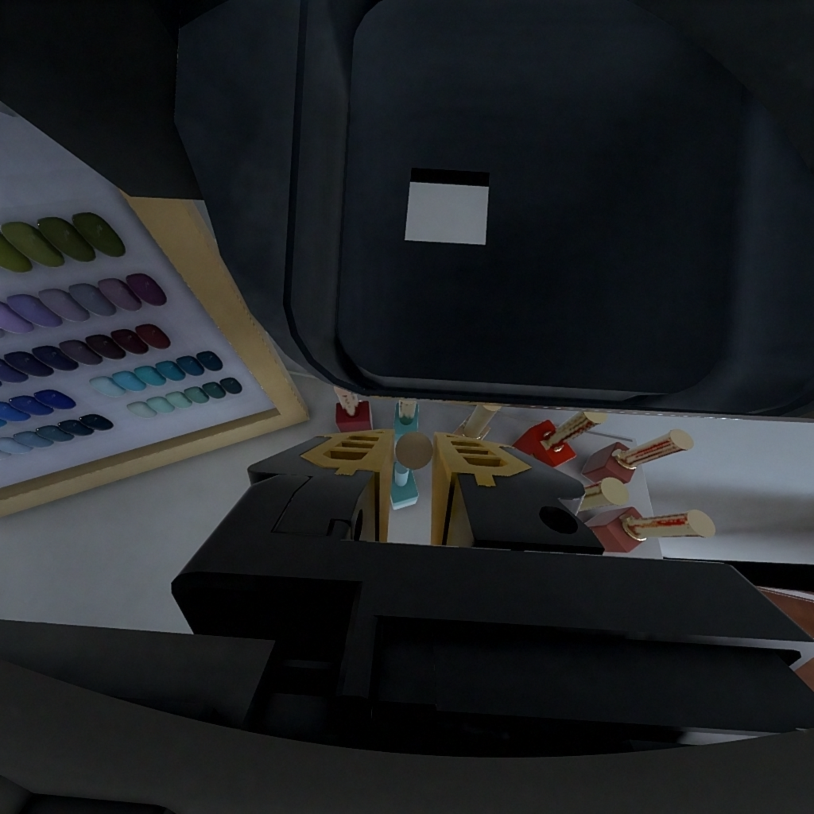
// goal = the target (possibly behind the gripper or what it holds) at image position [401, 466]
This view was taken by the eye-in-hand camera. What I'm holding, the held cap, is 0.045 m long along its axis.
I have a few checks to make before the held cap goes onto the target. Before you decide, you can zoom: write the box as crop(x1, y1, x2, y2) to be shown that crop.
crop(360, 420, 460, 520)
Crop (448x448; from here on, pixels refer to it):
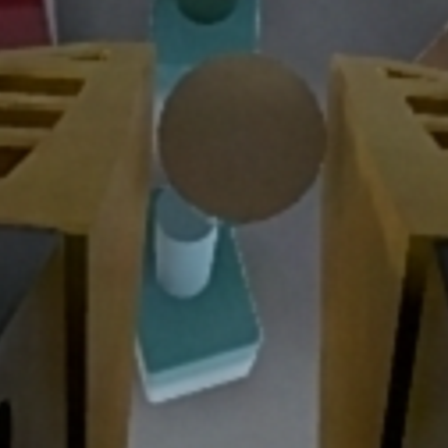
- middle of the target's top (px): [187, 211]
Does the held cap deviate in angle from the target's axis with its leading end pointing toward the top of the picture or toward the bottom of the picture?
up
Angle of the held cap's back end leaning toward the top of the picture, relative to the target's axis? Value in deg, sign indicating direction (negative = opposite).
-13
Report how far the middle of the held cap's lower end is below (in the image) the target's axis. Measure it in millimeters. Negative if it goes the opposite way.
2.9
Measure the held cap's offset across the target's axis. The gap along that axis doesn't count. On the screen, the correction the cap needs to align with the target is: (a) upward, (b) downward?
(a) upward
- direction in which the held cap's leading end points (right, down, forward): [-0.01, 0.27, 0.96]
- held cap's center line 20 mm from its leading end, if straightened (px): [239, 120]
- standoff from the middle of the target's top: 27.2 mm
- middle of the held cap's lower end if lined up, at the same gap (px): [191, 152]
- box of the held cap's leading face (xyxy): [179, 124, 280, 227]
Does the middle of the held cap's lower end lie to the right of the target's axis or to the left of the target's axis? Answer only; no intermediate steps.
right
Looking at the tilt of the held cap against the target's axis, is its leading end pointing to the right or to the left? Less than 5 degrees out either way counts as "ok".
ok
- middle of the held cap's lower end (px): [229, 175]
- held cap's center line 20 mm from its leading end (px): [234, 161]
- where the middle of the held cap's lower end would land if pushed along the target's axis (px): [219, 231]
